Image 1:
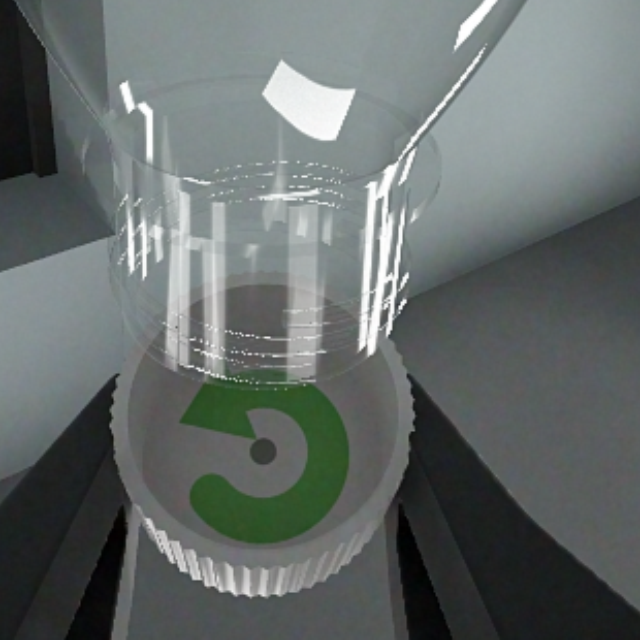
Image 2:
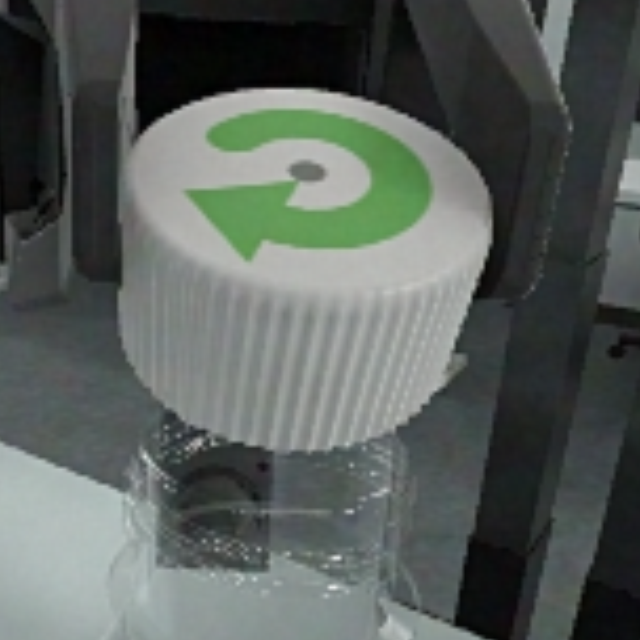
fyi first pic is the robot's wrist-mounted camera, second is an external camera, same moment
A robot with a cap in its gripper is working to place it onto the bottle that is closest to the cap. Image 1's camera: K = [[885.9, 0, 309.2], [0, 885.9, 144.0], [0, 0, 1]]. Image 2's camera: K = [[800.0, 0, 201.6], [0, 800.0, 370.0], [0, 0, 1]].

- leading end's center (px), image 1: (264, 404)
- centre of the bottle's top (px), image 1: (260, 297)
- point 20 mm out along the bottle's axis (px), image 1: (256, 442)
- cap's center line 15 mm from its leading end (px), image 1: (262, 451)
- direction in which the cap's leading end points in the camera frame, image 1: [0.05, -0.60, -0.80]
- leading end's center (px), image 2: (282, 323)
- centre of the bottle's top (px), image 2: (271, 442)
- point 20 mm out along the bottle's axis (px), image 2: (285, 242)
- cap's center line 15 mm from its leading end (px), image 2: (303, 192)
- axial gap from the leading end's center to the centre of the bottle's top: 11.4 mm
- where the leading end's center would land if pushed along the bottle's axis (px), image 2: (275, 428)
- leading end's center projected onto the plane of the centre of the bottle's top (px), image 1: (267, 318)

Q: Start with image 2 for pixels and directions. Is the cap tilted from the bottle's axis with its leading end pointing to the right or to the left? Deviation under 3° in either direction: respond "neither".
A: left

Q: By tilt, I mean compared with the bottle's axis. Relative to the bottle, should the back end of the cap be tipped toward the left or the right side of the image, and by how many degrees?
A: Toward the left side, 4 degrees

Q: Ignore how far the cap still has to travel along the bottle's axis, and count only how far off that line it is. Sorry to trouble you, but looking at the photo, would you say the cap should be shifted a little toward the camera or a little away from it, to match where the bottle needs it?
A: toward

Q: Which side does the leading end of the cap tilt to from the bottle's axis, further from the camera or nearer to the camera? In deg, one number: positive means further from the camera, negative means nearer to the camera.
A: +25

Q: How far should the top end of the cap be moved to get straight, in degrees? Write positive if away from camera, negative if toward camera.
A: +25°

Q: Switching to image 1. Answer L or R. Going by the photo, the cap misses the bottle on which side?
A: R

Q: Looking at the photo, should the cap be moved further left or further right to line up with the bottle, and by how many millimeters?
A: Further left, 0.7 mm
